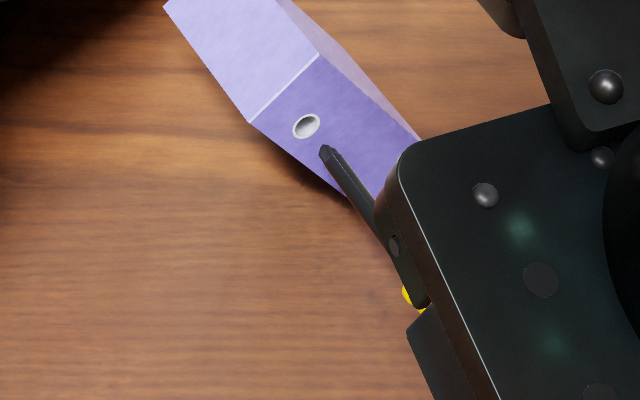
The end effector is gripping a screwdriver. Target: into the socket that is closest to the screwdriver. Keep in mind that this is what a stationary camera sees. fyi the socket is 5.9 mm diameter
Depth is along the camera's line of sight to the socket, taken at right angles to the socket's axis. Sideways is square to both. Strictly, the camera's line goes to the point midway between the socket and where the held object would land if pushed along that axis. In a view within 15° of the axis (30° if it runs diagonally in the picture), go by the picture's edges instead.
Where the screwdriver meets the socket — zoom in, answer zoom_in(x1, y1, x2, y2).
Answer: zoom_in(260, 80, 400, 220)
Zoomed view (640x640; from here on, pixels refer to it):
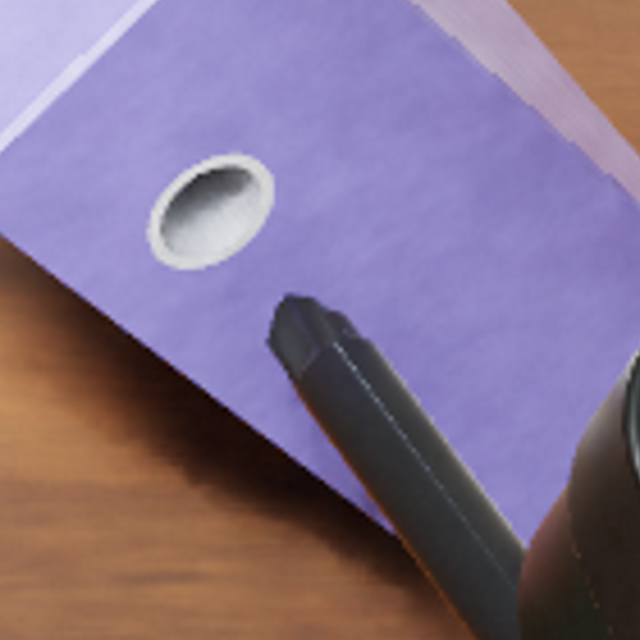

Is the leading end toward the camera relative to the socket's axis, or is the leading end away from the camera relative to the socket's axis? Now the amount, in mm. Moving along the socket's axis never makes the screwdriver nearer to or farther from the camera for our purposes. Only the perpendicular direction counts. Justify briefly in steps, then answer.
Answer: Leading end at [286, 302], socket at [211, 211]
Gap along the axis ≈ 3.6 mm
Pushed straight in, it lands at [254, 261]
Its miss has a component of 65.5 px away from the camera
Scale that way ≈ 12.79 px/mm
Offset = 65.5 / 12.79 = 5.1 mm
=> Away, 5.1 mm

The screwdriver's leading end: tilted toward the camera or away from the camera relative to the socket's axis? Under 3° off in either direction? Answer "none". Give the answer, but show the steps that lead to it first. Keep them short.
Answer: If it were straight, the screwdriver would be seen about 49° from end-on
It's seen about 51° from end-on
Its back end leans 51 - 49 = 2° away from the camera, so its leading end points toward the camera
=> none
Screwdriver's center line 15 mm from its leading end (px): [422, 487]
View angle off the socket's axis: 48°
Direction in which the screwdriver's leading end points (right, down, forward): [-0.46, -0.65, 0.61]
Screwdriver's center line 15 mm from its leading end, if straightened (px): [424, 479]
